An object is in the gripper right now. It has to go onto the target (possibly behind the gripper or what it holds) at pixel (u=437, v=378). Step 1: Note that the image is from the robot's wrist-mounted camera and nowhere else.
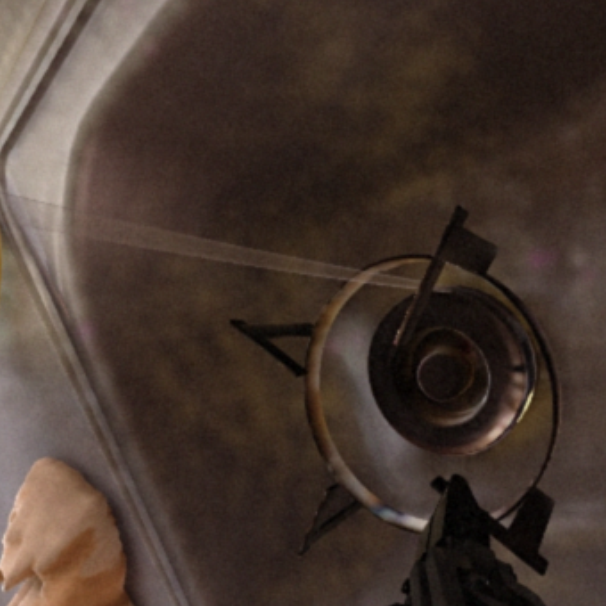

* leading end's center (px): (417, 401)
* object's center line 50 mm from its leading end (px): (376, 417)
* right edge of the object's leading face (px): (560, 426)
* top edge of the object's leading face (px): (425, 257)
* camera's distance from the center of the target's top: 30.6 cm
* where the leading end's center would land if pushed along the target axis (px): (447, 381)

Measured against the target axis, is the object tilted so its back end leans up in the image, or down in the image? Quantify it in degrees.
up, 5.3°

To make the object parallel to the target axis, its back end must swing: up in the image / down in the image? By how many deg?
down, 5.3°

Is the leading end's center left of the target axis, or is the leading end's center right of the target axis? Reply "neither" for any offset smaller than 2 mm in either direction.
right

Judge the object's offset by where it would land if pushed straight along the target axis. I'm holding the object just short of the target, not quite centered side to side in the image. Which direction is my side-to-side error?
Rightward.
